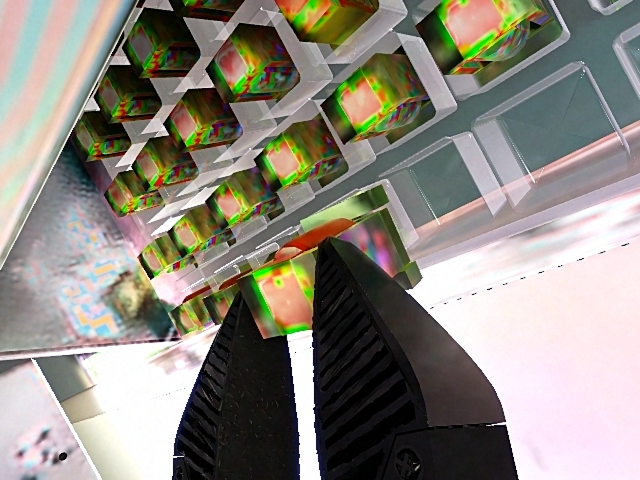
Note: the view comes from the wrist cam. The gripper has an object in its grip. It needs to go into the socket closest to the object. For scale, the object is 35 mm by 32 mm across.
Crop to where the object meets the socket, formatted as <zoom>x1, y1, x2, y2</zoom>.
<zoom>230, 60, 530, 360</zoom>
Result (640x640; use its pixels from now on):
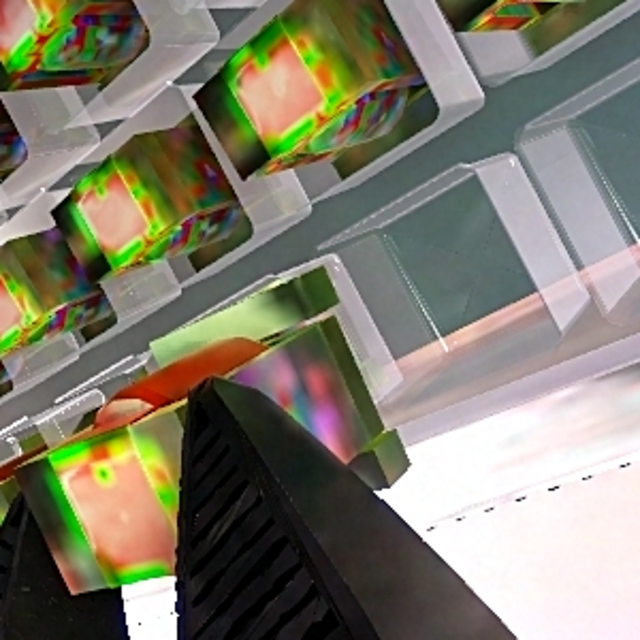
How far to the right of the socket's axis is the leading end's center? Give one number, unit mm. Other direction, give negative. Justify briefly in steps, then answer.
Leading end at x=301, y=384, socket at x=426, y=297
Gap along the axis ≈ 40.5 mm
Pushed straight in, it lands at x=392, y=323
Its miss has a component of 31.5 px to the left
Scale that way ≈ 4.72 px/mm
Offset = 31.5 / 4.72 = 6.7 mm
Answer: -6.7
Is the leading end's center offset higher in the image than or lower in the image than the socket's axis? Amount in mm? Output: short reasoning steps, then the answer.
Leading end at x=301, y=384, socket at x=426, y=297
Gap along the axis ≈ 40.5 mm
Pushed straight in, it lands at x=392, y=323
Its miss has a component of 31.6 px toward the bottom of the picture
Scale that way ≈ 4.68 px/mm
Offset = 31.6 / 4.68 = 6.8 mm
Answer: Lower, 6.8 mm
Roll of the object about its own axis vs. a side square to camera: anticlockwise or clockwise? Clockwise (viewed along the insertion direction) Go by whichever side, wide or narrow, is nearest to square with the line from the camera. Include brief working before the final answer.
Across its leading end, its midline runs from x=265, y=303 to x=337, y=464
Square to the camera, that would run from x=250, y=311 to x=352, y=457
So it's rolled about 13° clockwise
Answer: Clockwise
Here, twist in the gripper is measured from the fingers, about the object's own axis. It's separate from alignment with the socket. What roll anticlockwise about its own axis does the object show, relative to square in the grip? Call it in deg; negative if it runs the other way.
-7
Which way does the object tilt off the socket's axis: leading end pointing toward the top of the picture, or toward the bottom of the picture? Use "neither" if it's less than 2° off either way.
neither
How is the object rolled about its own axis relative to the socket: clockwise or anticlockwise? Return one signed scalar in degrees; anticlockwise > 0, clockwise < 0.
-5
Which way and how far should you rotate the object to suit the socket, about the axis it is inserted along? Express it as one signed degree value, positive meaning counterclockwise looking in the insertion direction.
+5°
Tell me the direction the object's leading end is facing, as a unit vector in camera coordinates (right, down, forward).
[0.55, -0.31, 0.77]
